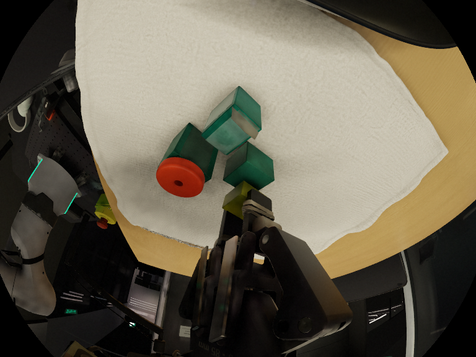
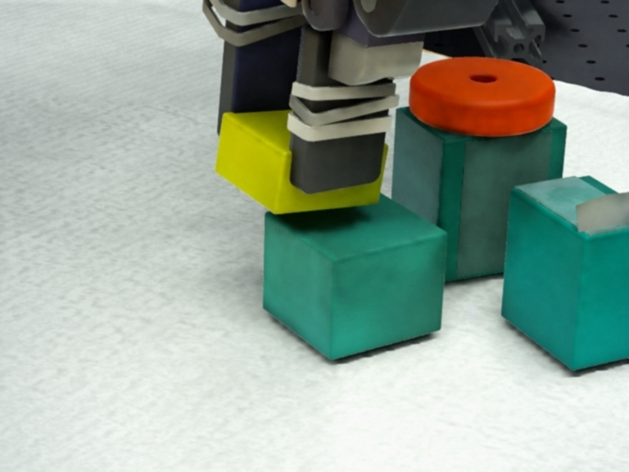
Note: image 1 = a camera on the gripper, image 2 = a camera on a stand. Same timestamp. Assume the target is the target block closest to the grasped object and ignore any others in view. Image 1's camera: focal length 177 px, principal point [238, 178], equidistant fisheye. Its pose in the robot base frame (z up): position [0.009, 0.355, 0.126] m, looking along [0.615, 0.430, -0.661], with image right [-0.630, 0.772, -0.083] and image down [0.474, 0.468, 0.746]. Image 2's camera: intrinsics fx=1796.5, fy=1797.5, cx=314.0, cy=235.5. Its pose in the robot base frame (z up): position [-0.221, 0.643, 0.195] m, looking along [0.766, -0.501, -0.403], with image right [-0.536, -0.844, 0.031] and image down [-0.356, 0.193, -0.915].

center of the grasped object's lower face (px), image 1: [247, 196]
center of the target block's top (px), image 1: [248, 180]
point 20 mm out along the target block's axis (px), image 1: [247, 200]
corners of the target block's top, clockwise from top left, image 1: [222, 180], [246, 160], [275, 180], [250, 196]
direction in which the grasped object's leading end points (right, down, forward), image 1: [0.15, -0.66, 0.74]
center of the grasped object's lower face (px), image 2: [295, 188]
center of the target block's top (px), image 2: [355, 221]
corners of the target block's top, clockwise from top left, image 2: [262, 211], [374, 186], [450, 231], [334, 259]
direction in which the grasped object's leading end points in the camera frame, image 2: [-0.16, 0.92, 0.37]
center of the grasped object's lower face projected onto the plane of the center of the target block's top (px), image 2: [295, 211]
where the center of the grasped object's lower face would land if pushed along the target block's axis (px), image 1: [247, 191]
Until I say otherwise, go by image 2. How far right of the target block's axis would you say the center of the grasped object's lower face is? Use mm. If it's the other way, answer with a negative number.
-14.1
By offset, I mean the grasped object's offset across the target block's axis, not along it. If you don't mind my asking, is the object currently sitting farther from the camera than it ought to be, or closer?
farther
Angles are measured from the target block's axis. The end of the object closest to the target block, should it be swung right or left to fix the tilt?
It should be swung right.
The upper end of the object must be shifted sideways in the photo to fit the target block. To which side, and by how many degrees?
Left, 7°
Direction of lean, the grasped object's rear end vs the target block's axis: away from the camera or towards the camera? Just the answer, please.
away
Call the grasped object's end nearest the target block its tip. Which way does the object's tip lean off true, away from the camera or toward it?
Toward
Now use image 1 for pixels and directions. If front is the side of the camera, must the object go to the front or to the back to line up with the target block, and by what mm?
To the front, 14.8 mm.
